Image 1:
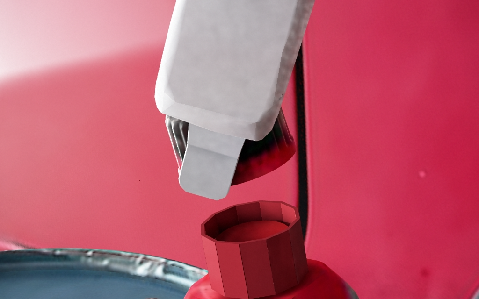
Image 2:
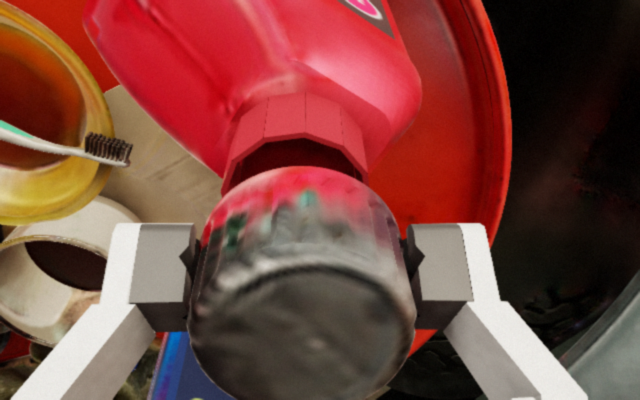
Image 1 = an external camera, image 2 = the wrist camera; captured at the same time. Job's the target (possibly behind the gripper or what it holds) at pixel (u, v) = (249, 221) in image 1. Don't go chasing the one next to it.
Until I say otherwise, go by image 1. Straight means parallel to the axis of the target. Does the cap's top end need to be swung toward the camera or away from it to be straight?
The top end needs to be swung toward the camera.
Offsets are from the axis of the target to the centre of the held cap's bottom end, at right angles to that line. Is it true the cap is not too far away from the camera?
No
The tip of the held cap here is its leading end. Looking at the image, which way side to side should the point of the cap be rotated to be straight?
Left
